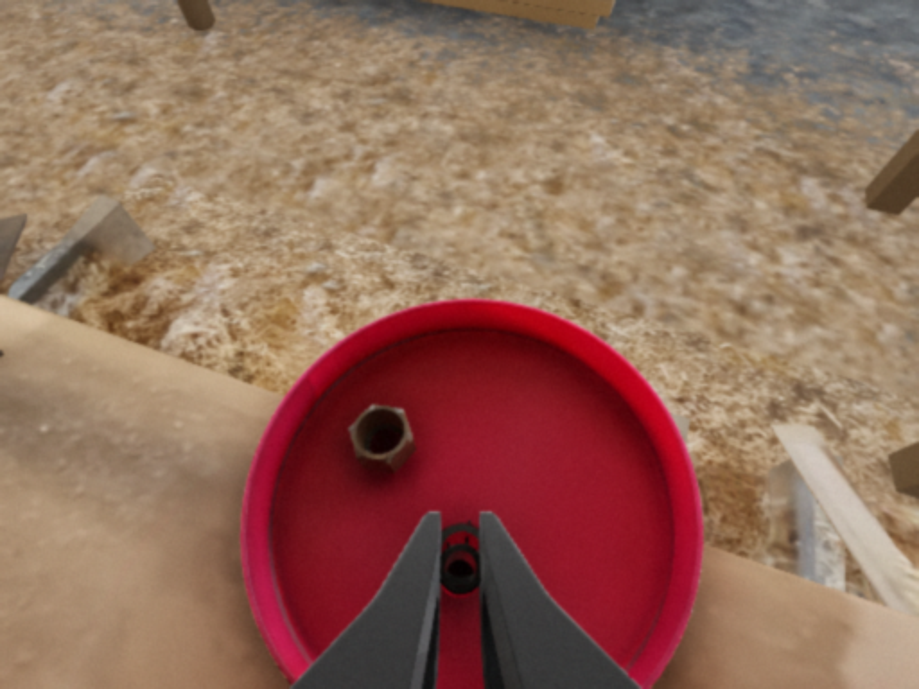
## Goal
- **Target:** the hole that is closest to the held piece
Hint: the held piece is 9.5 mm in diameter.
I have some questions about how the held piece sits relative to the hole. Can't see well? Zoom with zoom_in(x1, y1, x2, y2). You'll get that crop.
zoom_in(370, 509, 550, 689)
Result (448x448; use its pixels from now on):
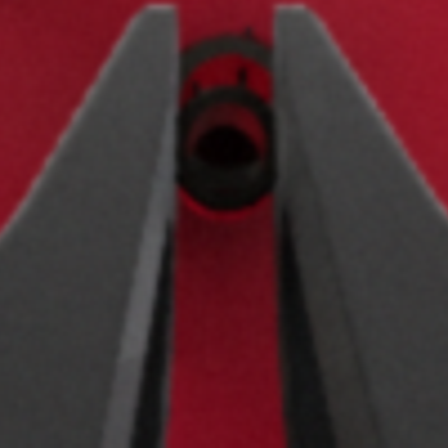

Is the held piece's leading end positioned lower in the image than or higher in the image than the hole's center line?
lower

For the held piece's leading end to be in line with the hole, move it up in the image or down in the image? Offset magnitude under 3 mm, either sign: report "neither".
up

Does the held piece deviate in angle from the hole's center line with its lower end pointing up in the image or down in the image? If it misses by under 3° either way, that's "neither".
neither
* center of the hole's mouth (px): (230, 110)
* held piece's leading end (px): (225, 163)
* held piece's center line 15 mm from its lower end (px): (226, 146)
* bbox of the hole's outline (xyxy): [177, 55, 283, 168]
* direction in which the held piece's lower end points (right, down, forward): [-0.01, 0.50, 0.87]
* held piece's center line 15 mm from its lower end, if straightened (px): (222, 143)
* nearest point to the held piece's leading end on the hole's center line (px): (230, 106)
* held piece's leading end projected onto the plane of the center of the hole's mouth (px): (225, 166)
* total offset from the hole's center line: 4.9 mm
